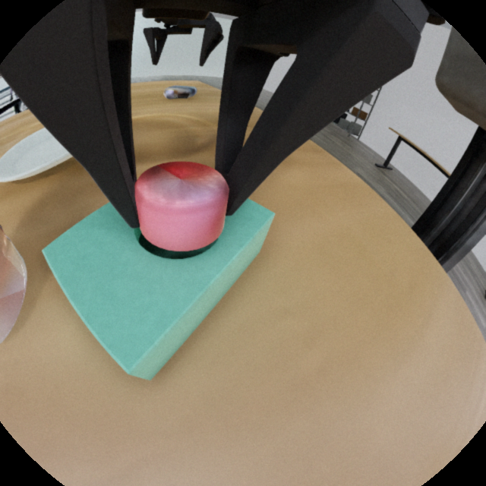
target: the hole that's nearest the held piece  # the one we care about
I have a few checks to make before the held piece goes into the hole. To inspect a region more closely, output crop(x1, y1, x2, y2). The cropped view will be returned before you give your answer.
crop(100, 100, 260, 260)
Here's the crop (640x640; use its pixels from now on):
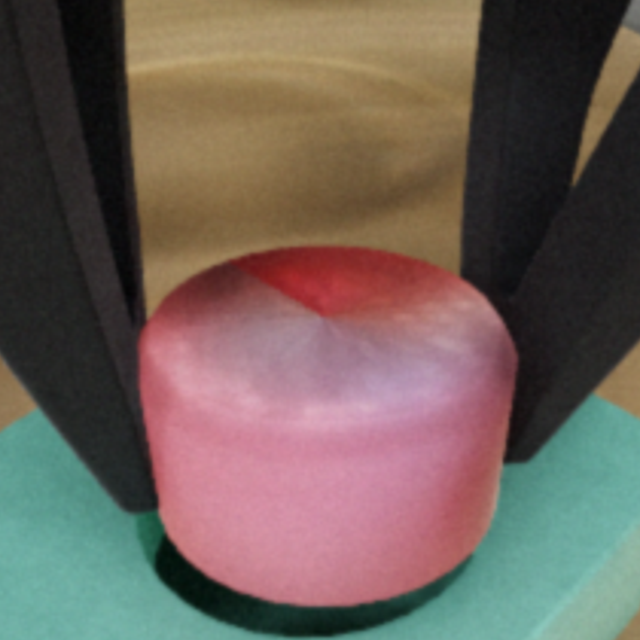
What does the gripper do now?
Tilt the held piece's top 4 degrees towards the camera, pivoting on its leading end. Move the held piece 1.6 mm left. Then slide it straight in.
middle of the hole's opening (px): (309, 490)
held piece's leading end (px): (326, 477)
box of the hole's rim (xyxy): [134, 382, 487, 637]
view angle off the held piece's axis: 50 degrees
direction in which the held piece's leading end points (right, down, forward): [-0.18, 0.69, 0.70]
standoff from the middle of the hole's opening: 1.3 mm
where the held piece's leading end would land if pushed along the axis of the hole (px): (326, 487)
